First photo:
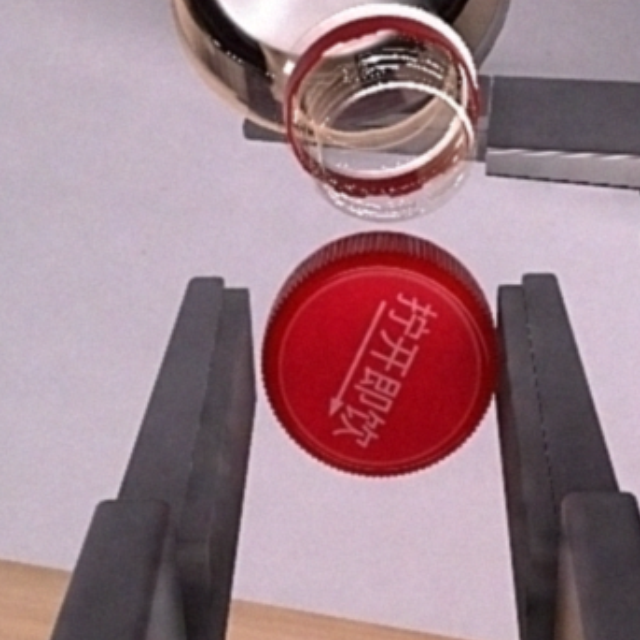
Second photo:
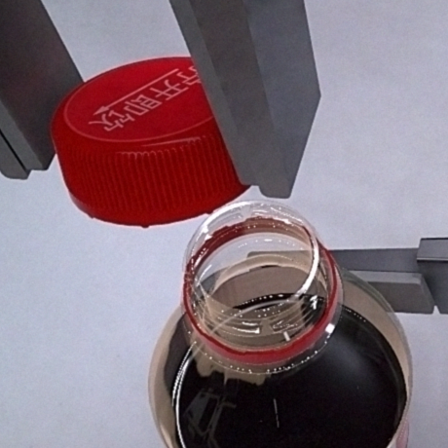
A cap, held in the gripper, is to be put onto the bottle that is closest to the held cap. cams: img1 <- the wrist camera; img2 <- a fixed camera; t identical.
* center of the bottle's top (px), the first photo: (394, 154)
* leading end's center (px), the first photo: (381, 341)
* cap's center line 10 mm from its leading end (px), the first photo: (380, 363)
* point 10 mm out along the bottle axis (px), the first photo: (405, 190)
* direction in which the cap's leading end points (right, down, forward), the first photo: [-0.03, -0.21, 0.98]
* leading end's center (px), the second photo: (168, 171)
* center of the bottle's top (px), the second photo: (253, 256)
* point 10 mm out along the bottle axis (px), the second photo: (246, 229)
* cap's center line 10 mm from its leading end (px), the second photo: (154, 112)
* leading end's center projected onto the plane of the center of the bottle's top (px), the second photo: (204, 279)
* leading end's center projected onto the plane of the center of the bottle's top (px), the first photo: (345, 194)

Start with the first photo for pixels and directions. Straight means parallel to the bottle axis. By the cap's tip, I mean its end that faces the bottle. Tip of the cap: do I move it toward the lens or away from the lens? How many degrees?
Toward the lens, 24°

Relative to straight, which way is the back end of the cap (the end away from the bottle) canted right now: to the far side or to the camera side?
Camera side

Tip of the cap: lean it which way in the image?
Left

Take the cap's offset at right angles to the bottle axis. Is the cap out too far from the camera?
Yes

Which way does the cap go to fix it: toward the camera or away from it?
Toward the camera, 4.6 mm.
